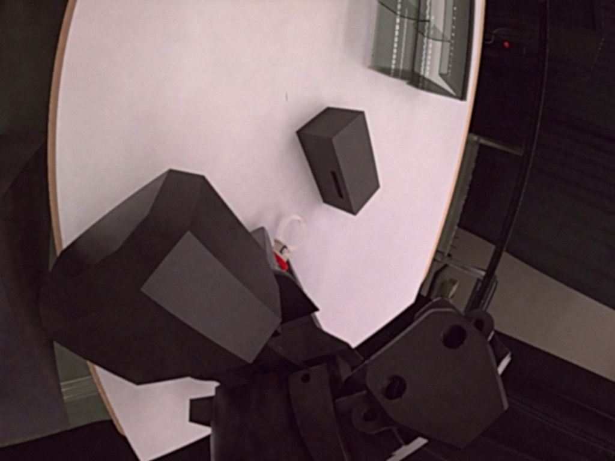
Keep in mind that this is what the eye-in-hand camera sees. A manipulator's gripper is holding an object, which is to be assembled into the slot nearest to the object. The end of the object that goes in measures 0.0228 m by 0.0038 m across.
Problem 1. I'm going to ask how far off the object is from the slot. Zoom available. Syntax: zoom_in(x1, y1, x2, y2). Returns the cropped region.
zoom_in(240, 110, 390, 260)
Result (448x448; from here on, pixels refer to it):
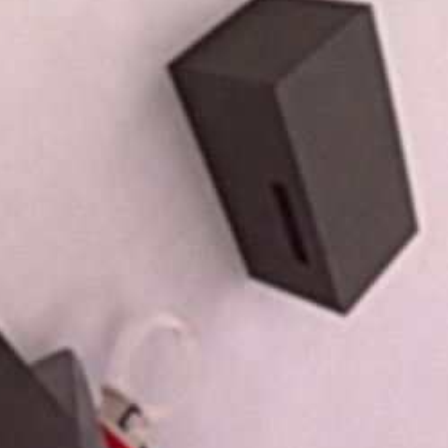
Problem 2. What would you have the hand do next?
Tilt the object's rear end 5° to the left, pivoting on its leading end. Roll it 8° clockwise, as seen from its rear end. Shift the object 8.6 mm toward the viewer. Then push it straight in.
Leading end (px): (189, 326)
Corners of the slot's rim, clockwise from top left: (267, 178), (284, 183), (310, 266), (295, 260)
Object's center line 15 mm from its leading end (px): (146, 380)
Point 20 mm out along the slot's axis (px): (229, 286)
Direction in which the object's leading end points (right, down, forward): [0.57, -0.74, 0.36]
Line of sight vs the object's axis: 68°
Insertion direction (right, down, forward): [0.64, -0.69, 0.34]
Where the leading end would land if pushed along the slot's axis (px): (275, 237)
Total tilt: 5°
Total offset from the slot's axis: 8.6 mm
